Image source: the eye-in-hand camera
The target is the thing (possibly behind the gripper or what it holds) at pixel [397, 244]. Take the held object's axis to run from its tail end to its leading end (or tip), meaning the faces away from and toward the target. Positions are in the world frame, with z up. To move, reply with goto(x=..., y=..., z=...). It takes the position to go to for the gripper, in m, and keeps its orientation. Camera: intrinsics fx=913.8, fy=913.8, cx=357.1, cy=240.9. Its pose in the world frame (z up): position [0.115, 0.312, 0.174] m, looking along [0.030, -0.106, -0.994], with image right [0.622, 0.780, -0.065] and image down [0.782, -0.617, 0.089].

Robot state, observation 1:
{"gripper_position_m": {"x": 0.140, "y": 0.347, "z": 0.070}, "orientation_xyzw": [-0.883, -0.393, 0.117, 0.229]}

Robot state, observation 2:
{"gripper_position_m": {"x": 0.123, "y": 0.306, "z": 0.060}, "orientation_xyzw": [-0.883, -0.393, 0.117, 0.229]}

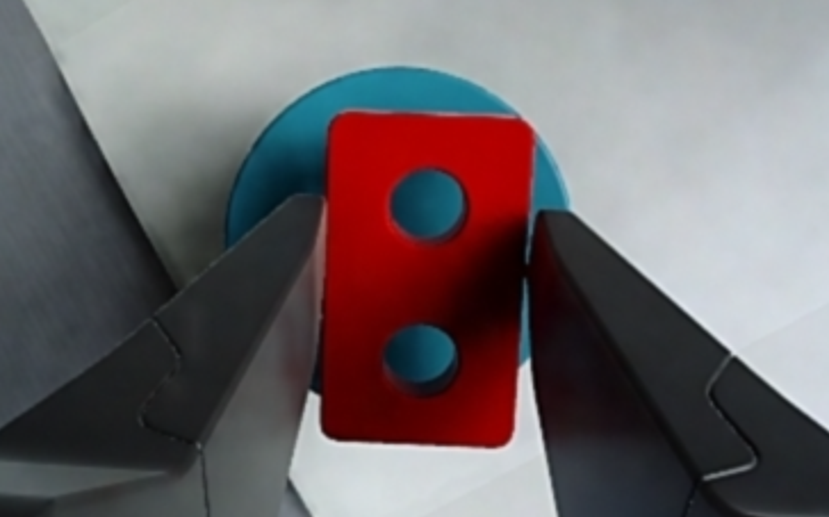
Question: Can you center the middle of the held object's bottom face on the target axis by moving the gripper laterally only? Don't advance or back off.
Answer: goto(x=0.118, y=0.305, z=0.060)
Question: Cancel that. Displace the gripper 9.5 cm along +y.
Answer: goto(x=0.123, y=0.401, z=0.060)
